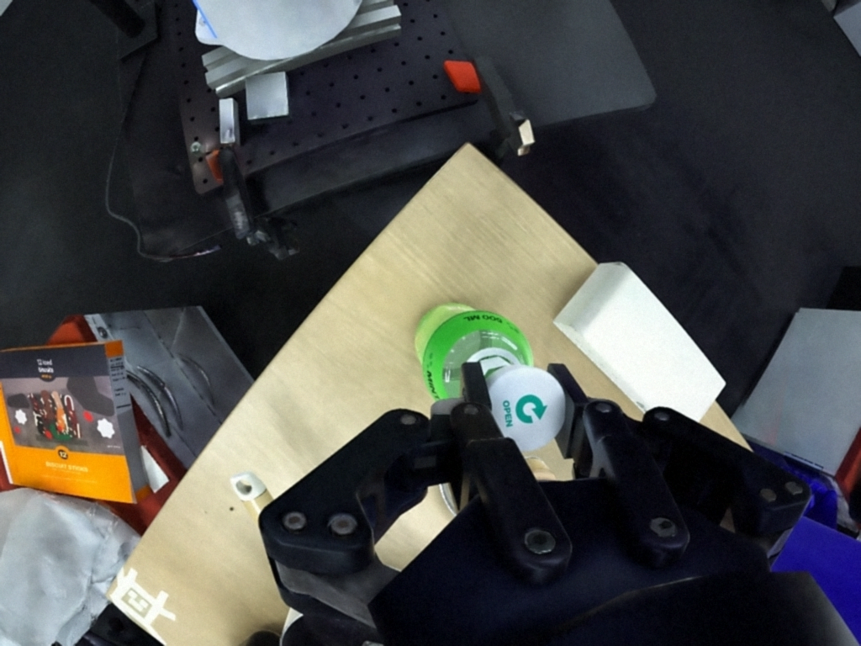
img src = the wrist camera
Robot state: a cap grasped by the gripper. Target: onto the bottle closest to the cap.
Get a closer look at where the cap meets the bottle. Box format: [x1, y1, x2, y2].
[450, 320, 580, 450]
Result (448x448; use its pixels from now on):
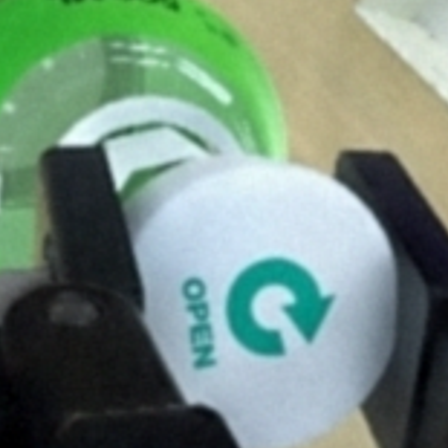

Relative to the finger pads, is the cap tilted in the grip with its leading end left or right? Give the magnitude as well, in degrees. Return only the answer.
0°

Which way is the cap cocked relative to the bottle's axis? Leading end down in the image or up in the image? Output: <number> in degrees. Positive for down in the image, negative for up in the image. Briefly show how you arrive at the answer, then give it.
Leading end at [223, 286]
20 mm back along its center line: [262, 307]
If it were straight, that would be at [274, 336]
The difference has a component of 28.7 px up in the image
At about 9.7 px/mm, that's 28.7 / 9.7 = 3.0 mm
Its tail end leans asin(3.0 / 20) = 9° that way, so its leading end points down in the image
Answer: +9

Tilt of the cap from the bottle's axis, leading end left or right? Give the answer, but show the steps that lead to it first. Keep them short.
Leading end at [223, 286]
20 mm back along its center line: [262, 307]
If it were straight, that would be at [274, 336]
The difference has a component of 12.5 px left
At about 9.66 px/mm, that's 12.5 / 9.66 = 1.3 mm
Its tail end leans asin(1.3 / 20) = 4° that way, so its leading end points right
Answer: Right

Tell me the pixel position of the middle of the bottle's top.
[176, 237]

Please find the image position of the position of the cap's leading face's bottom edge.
[221, 417]

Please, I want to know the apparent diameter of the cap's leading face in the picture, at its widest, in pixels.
265

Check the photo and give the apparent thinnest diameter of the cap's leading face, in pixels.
254

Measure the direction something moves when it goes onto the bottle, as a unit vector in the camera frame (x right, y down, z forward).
[-0.06, -0.07, 1.00]

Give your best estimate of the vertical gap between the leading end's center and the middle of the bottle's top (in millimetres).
31.7

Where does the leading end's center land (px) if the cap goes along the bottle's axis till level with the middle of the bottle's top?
[163, 227]
